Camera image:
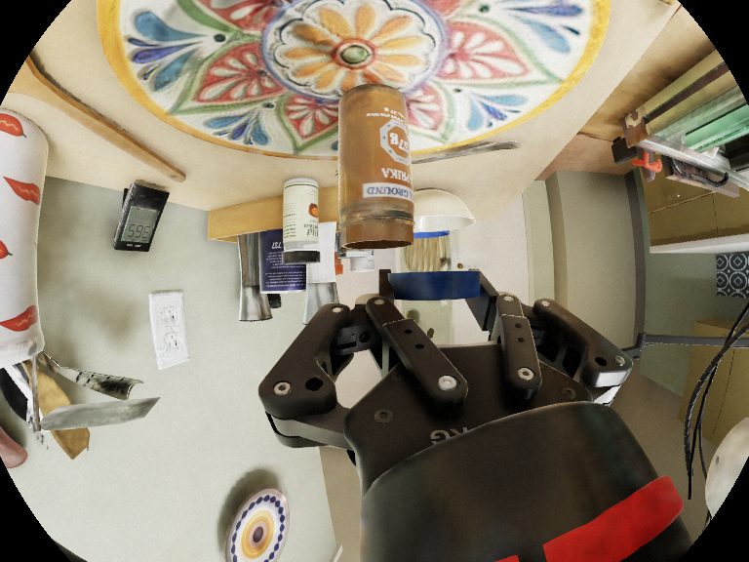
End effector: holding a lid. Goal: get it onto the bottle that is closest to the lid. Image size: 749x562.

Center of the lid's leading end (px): (434, 272)
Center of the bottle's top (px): (377, 245)
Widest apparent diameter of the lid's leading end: 92 px
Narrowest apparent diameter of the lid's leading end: 2 px
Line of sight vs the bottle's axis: 84°
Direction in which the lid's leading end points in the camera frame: [-0.03, -1.00, -0.01]
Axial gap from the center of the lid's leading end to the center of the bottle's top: 17.6 mm
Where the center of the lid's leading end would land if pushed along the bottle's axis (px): (432, 240)
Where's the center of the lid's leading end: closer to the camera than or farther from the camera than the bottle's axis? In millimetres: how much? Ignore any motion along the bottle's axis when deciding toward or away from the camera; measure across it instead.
Unclear from this view: probably between 17.0 mm closer and 1.0 mm farther. I'd look again from closer, or from another side.
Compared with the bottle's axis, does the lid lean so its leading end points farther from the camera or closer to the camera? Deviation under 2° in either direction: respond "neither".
neither
